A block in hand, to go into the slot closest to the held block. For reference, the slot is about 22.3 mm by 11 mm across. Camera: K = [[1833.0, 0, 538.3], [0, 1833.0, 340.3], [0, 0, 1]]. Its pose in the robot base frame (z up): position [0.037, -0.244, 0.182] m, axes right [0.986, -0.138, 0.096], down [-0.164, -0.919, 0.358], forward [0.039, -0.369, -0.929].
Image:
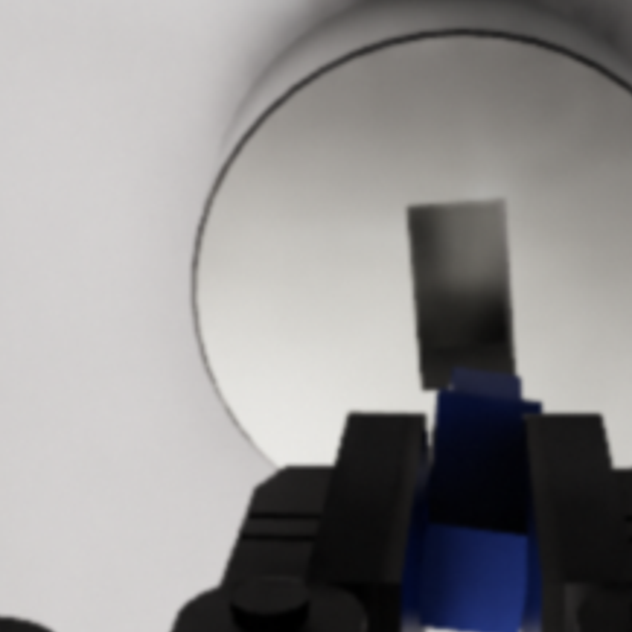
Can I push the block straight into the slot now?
Not yet. Swing the block's rear end 3 degrees right and 2 degrees away from the camera, pivoting on its leading end. Twist it 12 degrees counterclockwise, as seen from its rear end. Shift the block 1.6 mm right and 3.8 mm toward the camera. Then slide it straight in.

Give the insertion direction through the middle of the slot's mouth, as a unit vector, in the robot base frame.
[0.00, 0.00, -1.00]

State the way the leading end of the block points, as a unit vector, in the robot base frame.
[0.06, -0.04, -1.00]

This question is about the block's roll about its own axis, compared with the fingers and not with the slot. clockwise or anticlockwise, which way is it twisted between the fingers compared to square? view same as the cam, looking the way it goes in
clockwise

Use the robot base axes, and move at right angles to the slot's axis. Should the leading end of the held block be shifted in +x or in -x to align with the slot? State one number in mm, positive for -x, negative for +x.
-1.6

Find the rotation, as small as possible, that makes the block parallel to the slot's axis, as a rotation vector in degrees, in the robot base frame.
[2, 3, 0]
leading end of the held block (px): (473, 458)
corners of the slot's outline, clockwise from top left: (406, 205), (505, 198), (516, 383), (421, 391)
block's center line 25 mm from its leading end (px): (473, 576)
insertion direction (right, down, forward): [-0.10, -0.36, 0.93]
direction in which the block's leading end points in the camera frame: [-0.04, -0.33, 0.94]
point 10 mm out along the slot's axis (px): (467, 327)
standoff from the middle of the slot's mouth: 34.8 mm
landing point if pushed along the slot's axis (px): (453, 330)
